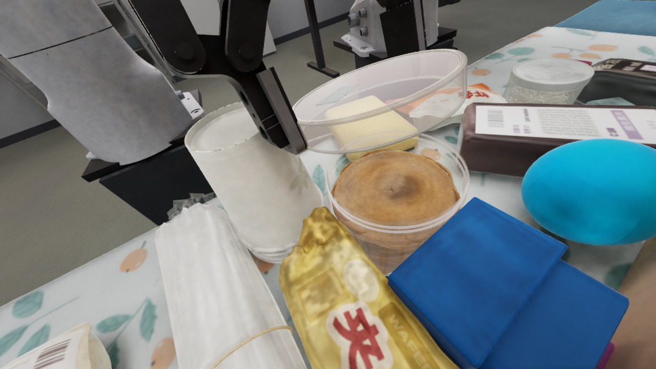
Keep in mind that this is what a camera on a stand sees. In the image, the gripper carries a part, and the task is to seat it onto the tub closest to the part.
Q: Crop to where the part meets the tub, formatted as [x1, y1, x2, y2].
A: [290, 60, 580, 350]
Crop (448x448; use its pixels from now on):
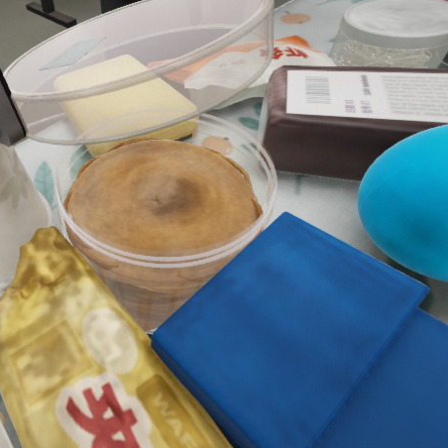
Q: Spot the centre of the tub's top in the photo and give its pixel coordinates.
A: [157, 168]
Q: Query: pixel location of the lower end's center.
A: [128, 77]
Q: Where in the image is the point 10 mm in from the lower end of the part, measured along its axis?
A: [122, 48]
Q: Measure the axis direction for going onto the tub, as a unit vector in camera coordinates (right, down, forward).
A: [0.19, 0.67, 0.72]
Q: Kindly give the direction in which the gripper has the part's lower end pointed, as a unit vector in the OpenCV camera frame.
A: [0.33, 0.77, 0.55]
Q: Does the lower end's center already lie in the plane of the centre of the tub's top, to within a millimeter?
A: No
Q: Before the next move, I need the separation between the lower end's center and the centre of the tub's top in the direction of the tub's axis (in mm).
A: 34 mm
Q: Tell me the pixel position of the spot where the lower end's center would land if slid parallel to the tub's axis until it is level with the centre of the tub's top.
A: [131, 152]
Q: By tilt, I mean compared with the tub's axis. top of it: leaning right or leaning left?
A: left
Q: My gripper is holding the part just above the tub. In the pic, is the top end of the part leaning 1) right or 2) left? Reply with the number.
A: 2
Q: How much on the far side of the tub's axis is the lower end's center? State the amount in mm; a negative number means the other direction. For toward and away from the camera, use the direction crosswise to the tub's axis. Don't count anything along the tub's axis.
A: 10
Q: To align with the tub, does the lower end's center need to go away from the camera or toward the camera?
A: Toward
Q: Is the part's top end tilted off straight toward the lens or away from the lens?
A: Away from the lens, 9 degrees.
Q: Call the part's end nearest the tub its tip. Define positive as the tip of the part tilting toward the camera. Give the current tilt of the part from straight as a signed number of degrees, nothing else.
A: 9
